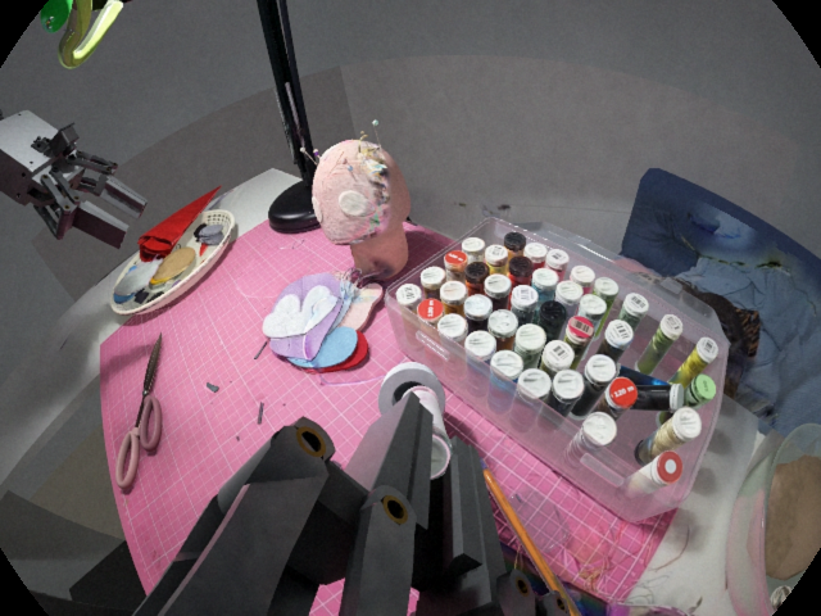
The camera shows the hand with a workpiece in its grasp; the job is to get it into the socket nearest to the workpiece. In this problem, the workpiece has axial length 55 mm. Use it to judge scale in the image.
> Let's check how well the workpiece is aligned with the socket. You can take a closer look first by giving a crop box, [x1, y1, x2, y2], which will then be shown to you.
[350, 320, 480, 450]
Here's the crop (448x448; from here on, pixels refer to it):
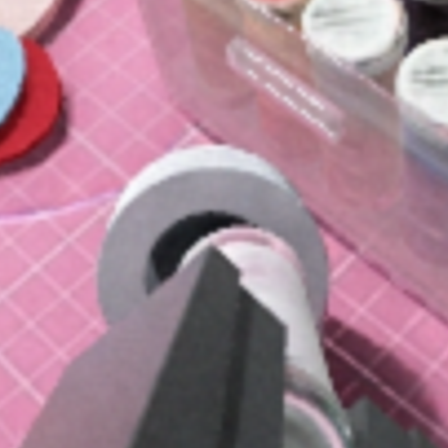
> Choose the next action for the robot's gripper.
Tilt the workpiece's tail end 4° up in the image, pivoting on its leading end. Move the workpiece 3.9 mm left. Then slide it straight in.
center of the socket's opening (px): (213, 280)
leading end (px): (240, 290)
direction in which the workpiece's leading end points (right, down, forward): [-0.02, -0.03, 1.00]
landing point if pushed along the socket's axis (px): (238, 277)
